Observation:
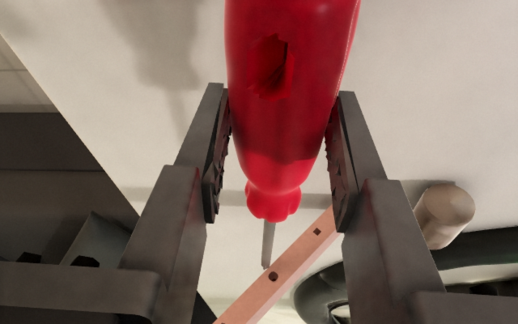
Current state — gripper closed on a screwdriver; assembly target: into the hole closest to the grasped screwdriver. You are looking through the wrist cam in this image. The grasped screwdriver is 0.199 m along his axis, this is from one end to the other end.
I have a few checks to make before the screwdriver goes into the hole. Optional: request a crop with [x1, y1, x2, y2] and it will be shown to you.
[220, 220, 320, 320]
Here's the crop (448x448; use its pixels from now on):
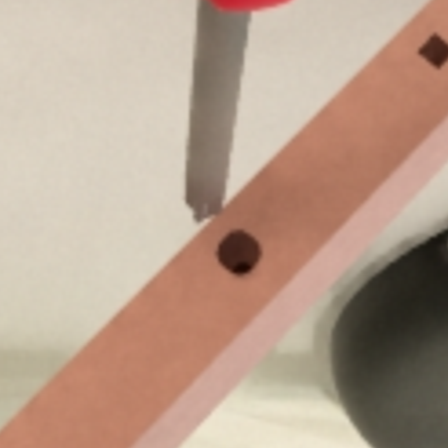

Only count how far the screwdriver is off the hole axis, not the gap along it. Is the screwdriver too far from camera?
Yes

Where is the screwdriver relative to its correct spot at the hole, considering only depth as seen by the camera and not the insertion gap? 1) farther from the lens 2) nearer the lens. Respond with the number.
1

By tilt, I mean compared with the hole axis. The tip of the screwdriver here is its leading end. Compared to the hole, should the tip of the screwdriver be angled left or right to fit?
Right.

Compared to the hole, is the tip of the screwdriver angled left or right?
Left.

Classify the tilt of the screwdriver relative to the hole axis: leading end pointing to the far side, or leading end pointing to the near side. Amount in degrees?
Far side, 2.7°

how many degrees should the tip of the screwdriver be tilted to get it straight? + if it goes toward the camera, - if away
+2.7°

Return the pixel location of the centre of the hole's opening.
(238, 252)

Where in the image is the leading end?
(202, 215)

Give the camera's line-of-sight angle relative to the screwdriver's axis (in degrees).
17.3°

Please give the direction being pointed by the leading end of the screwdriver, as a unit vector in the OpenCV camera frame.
[-0.02, 0.56, 0.83]

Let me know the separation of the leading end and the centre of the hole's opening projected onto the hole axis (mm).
6.3 mm

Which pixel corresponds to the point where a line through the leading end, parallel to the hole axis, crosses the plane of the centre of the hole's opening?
(205, 230)
